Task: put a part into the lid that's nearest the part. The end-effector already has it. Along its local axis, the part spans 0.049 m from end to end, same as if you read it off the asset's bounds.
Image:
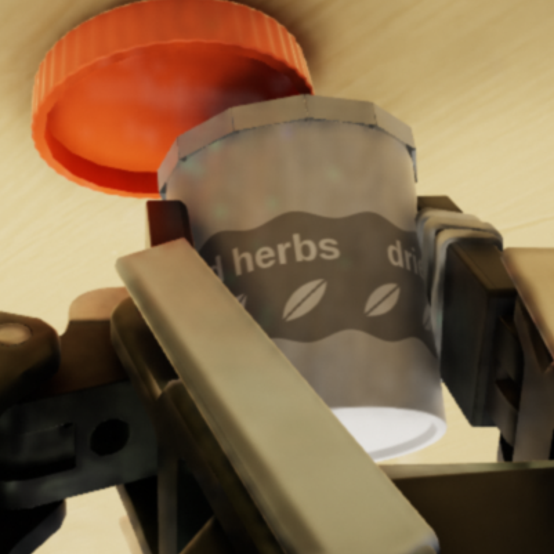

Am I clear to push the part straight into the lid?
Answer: No. Move the part 1.87 cm to the left and 0.44 cm toward the viewer. Then guide it straight in.
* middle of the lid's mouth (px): (174, 128)
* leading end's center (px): (284, 165)
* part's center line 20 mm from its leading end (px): (300, 268)
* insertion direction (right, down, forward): [-0.06, -0.85, 0.52]
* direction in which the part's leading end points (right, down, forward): [-0.04, -0.86, 0.50]

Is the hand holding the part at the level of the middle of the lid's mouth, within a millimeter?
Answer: no
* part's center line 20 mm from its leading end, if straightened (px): (302, 266)
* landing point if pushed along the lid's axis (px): (278, 127)
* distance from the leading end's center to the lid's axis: 1.92 cm
